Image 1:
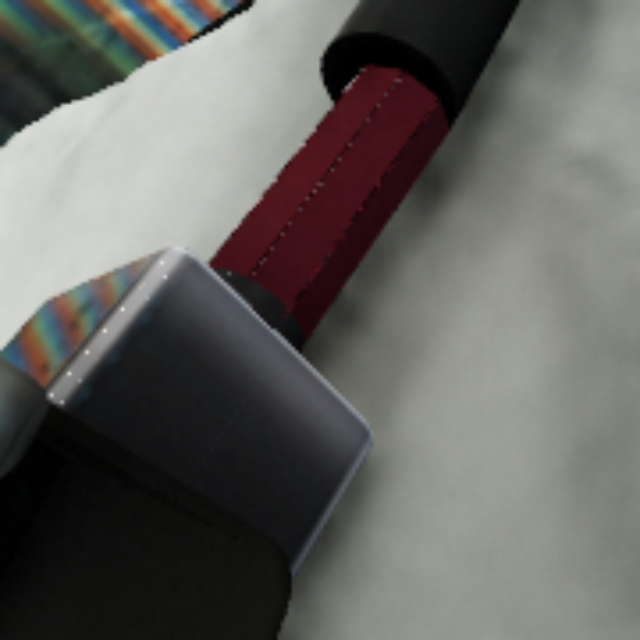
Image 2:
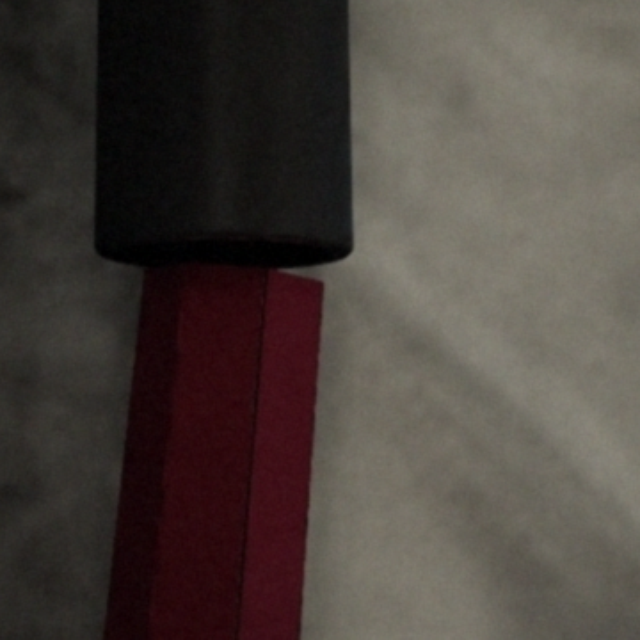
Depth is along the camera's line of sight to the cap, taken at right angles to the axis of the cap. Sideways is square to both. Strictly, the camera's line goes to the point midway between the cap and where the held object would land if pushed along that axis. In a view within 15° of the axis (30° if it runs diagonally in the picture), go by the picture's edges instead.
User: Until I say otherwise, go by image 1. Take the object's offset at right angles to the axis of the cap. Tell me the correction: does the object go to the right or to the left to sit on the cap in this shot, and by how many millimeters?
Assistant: To the left, 2.1 millimeters

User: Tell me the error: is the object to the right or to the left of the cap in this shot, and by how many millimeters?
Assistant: To the right, 2.1 millimeters

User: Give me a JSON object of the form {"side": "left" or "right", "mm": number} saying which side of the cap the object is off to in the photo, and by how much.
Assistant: {"side": "right", "mm": 2.1}

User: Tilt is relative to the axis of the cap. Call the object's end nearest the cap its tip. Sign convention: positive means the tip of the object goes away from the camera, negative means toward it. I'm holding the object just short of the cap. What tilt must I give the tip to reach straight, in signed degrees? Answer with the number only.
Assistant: 4

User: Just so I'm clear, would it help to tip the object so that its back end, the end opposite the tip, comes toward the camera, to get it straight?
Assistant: Yes

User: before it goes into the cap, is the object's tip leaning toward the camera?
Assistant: yes

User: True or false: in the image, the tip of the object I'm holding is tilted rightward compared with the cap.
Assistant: True

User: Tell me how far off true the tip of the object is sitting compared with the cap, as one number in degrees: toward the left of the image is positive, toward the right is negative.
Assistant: -5°
